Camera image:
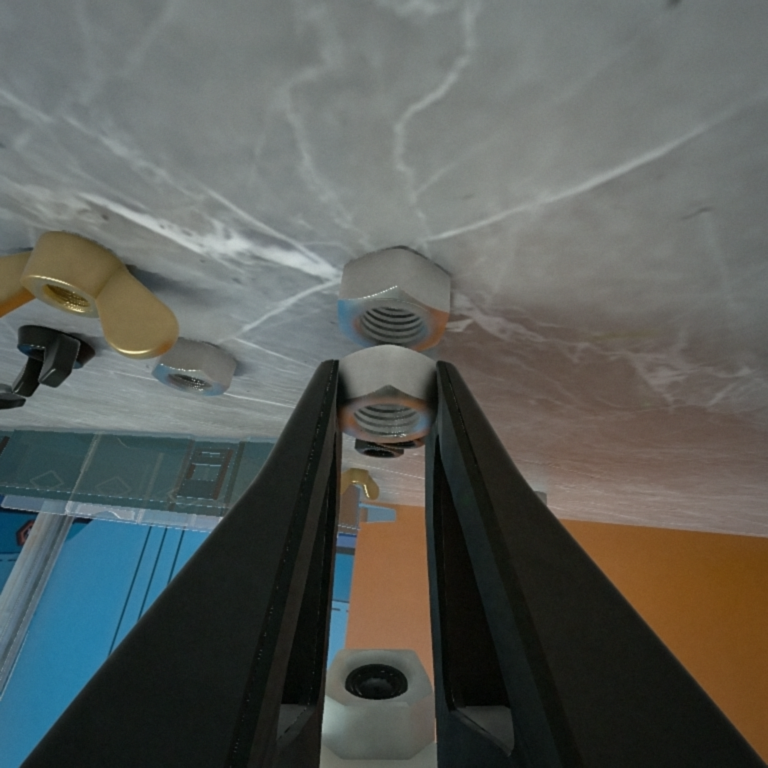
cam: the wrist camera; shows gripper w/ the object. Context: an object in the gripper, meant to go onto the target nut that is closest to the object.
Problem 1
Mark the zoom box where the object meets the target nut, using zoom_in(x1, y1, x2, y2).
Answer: zoom_in(280, 240, 500, 460)
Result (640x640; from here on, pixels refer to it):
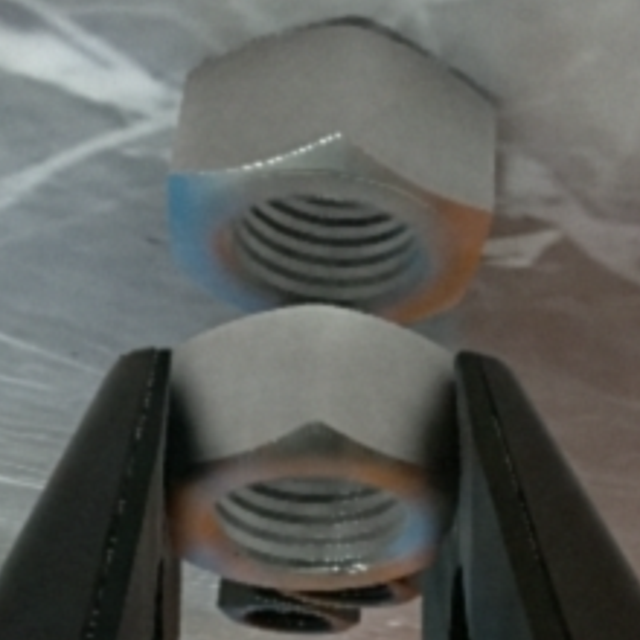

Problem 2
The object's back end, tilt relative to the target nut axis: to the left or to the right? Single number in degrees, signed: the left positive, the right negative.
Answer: -5

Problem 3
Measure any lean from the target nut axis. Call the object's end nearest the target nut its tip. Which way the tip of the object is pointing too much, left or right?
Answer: It points too much to the left.

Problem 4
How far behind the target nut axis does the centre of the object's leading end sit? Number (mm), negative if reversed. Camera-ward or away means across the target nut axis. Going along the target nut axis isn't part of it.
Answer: 8

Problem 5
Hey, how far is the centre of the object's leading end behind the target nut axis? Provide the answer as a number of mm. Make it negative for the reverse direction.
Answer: 8

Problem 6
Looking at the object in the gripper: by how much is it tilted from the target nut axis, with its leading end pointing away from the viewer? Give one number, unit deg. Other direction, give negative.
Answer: 9
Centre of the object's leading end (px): (310, 394)
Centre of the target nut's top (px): (321, 260)
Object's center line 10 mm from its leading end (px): (310, 504)
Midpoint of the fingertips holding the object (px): (310, 405)
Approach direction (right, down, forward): [0.10, -0.91, 0.40]
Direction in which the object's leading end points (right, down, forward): [0.01, -0.84, 0.54]
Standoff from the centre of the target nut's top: 8 mm
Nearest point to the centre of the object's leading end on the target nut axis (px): (312, 350)
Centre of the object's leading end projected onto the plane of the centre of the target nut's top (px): (319, 310)
